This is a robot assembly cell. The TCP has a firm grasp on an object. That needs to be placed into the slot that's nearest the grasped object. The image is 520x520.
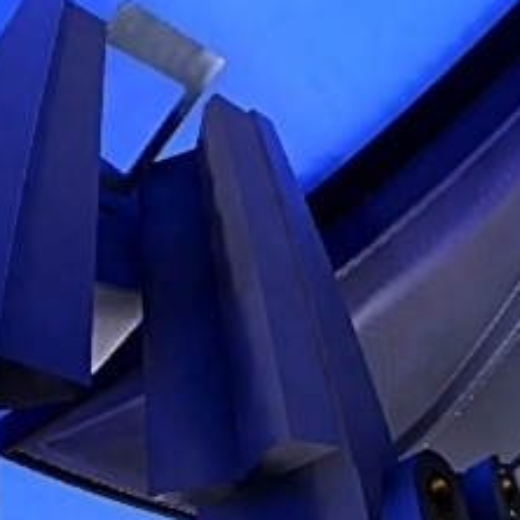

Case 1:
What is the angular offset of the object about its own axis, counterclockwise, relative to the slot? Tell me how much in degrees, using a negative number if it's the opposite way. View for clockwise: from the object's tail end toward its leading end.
18

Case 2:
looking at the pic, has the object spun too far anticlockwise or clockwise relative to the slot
anticlockwise

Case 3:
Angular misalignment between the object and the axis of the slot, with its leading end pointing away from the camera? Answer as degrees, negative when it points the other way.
-3

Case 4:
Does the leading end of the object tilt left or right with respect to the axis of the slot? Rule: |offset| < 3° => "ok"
ok

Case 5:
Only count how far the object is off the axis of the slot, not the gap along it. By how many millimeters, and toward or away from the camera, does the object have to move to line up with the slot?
3 mm toward the camera.

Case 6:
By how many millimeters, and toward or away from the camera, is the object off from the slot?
3 mm away from the camera.

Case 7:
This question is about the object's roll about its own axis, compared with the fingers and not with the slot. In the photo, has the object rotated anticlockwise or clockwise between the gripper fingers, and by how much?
It has rotated 18° anticlockwise between the fingers.

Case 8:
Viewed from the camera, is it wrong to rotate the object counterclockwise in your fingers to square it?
Yes

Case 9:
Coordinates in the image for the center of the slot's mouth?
(77, 195)

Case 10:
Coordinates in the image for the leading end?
(98, 186)

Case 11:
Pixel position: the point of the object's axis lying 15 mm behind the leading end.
(148, 114)

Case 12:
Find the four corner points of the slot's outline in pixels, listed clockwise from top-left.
(39, 173), (113, 208), (114, 216), (39, 180)

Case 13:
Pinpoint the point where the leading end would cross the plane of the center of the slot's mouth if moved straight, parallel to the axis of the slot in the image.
(90, 196)
